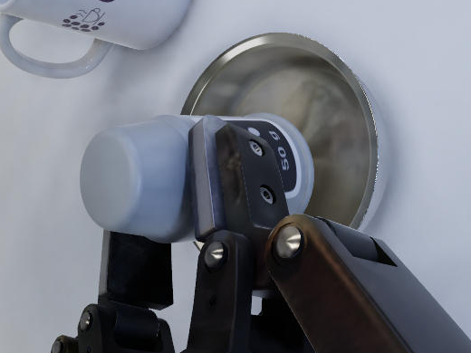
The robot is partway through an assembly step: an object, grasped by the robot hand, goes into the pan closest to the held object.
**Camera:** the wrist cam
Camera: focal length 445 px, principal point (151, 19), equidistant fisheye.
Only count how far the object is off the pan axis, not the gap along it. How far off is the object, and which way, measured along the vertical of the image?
6.5 mm toward the bottom

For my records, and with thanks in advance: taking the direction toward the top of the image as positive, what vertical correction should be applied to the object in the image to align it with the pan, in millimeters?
+6.5 mm

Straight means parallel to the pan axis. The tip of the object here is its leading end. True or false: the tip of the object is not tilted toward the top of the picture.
False

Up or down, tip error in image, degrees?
Up 2°

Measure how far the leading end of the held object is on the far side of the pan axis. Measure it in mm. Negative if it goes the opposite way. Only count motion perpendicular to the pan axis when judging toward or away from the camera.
-4.7

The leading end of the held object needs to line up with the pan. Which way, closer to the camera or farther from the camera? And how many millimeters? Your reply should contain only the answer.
4.7 mm farther
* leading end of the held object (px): (262, 174)
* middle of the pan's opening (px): (258, 157)
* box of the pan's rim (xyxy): [174, 36, 374, 279]
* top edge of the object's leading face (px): (263, 114)
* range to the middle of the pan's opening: 17.4 cm
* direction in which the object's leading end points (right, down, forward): [0.77, 0.22, 0.60]
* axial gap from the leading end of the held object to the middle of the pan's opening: 2.8 mm
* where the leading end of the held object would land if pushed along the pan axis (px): (267, 174)
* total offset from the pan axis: 8.0 mm
